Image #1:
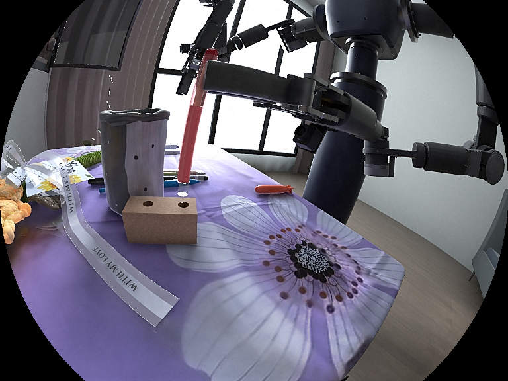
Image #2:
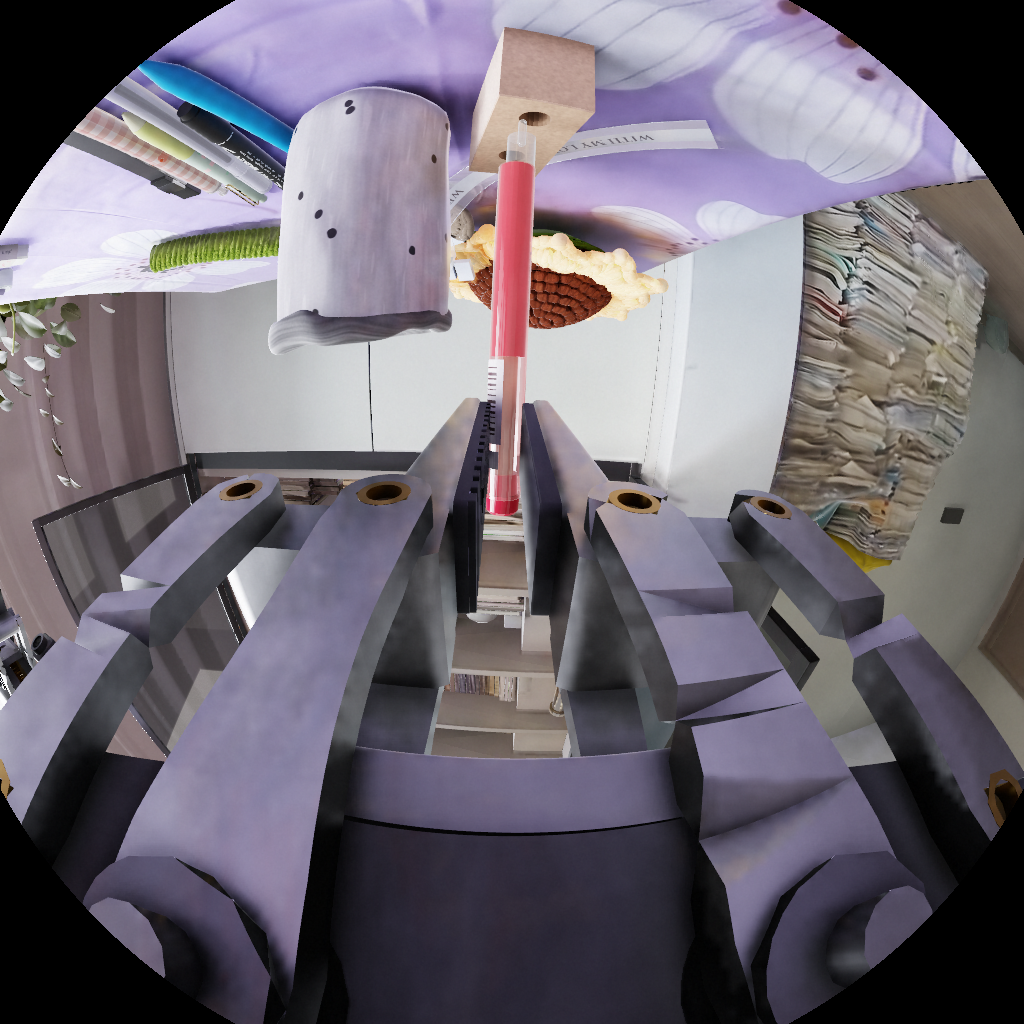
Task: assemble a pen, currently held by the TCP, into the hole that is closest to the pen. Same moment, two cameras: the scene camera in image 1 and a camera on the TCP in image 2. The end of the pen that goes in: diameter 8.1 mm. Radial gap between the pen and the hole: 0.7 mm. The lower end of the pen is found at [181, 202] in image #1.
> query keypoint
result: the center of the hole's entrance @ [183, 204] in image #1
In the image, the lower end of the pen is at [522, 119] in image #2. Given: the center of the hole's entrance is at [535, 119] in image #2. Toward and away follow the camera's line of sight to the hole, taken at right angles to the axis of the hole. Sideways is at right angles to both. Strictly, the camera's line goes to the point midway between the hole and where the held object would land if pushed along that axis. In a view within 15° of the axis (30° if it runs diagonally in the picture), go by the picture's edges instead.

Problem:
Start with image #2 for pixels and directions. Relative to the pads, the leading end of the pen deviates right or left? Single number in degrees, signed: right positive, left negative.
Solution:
0

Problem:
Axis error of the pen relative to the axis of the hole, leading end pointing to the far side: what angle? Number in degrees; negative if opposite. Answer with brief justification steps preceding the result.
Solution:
Leading end at [522, 119]
50 mm back along its center line: [515, 263]
If it were straight, that would be at [515, 266]
The difference has a component of 2.4 px to the near side
At about 0.64 px/mm, that's 2.4 / 0.64 = 3.8 mm
Its rear end leans asin(3.8 / 50) = 4° that way, so its leading end points to the far side
Answer: 4
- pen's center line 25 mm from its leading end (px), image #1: [185, 174]
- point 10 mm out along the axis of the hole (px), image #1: [183, 193]
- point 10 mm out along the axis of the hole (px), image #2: [534, 145]
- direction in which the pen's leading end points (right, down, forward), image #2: [0.04, -0.94, -0.34]
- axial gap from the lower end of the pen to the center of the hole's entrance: 0.1 mm
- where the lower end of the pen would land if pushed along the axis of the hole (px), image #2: [522, 119]
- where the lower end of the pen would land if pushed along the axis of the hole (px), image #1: [181, 202]
